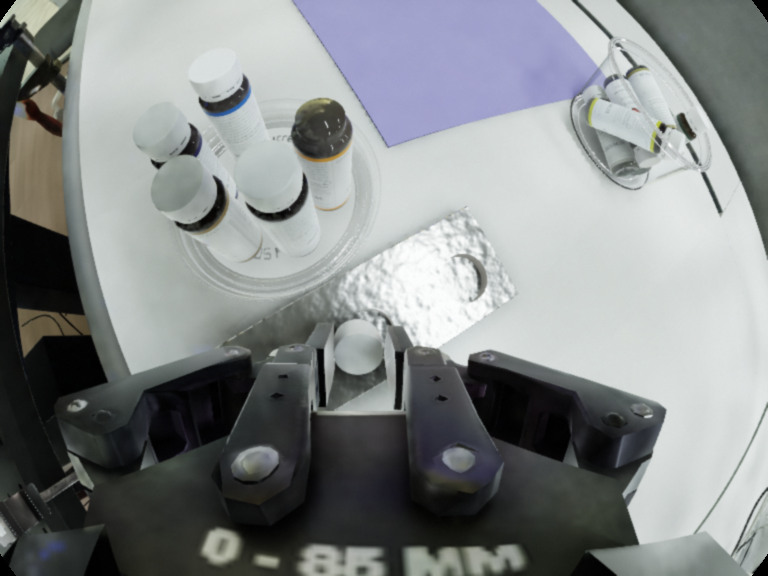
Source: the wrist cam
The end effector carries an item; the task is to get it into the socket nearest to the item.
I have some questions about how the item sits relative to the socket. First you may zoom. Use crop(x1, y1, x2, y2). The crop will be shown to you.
crop(290, 280, 450, 440)
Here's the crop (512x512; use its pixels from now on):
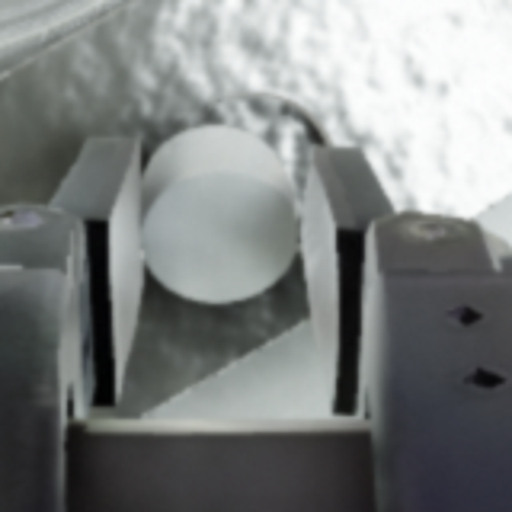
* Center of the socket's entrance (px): (255, 177)
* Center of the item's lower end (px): (213, 189)
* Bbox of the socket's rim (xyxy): [169, 92, 340, 263]
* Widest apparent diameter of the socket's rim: 172 px
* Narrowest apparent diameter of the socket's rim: 170 px
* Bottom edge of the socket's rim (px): (255, 263)
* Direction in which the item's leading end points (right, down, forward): [-0.14, -0.36, 0.92]
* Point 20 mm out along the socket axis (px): (265, 181)
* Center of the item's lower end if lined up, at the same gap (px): (258, 179)
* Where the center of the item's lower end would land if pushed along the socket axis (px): (212, 187)
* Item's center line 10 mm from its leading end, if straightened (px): (215, 191)

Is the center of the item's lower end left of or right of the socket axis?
Left

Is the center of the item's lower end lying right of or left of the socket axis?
Left

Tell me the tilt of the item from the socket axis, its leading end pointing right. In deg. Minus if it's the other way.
-3

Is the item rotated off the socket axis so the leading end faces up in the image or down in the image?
Up

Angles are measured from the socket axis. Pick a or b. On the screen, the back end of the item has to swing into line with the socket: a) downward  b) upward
b
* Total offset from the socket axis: 6.6 mm
